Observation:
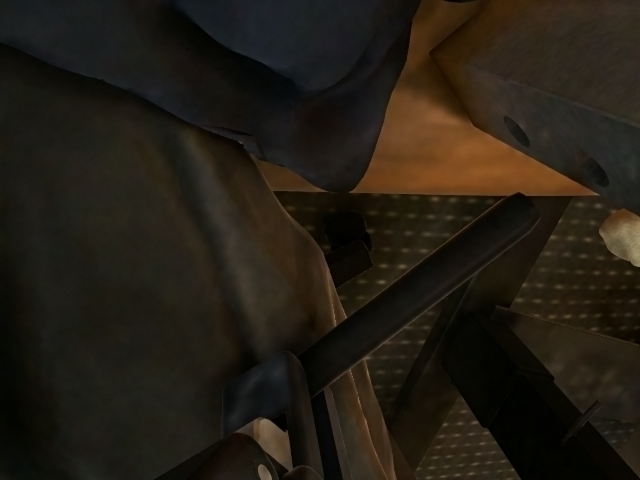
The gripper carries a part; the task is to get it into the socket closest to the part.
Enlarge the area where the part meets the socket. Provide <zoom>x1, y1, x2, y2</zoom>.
<zoom>370, 90, 640, 360</zoom>
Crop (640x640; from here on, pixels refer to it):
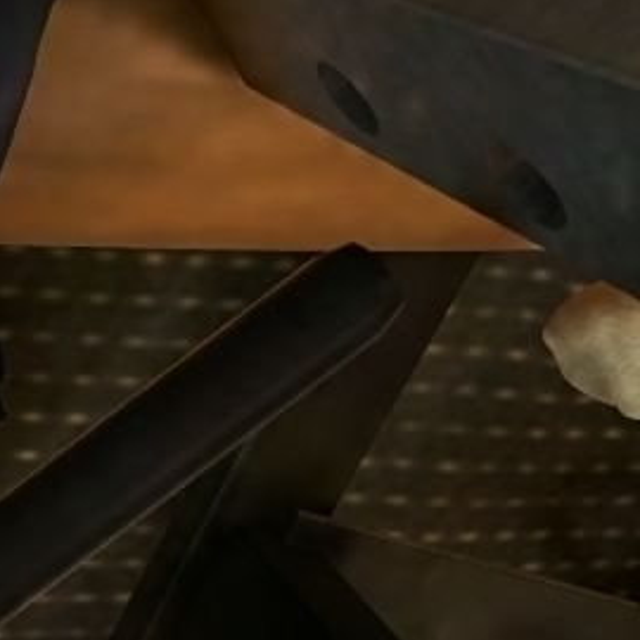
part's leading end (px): x=375, y=274
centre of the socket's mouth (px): x=524, y=186
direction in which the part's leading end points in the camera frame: [0.79, -0.61, -0.04]
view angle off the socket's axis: 72 degrees
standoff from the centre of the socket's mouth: 18.9 mm
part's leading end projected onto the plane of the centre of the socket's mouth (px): x=521, y=162
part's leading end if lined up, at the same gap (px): x=382, y=294
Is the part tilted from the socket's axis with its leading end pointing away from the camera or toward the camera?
away
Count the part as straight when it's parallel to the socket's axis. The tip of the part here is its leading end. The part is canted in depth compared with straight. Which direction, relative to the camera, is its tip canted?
Away from the camera
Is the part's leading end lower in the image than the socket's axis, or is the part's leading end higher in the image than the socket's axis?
higher
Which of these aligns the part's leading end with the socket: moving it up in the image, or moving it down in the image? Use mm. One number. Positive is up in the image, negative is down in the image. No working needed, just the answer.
-2.2
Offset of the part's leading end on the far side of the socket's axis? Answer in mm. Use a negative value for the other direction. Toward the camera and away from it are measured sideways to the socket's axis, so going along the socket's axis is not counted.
-4.1
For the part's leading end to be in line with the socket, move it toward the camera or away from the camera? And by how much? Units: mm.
away, 4.1 mm
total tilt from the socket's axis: 4 degrees
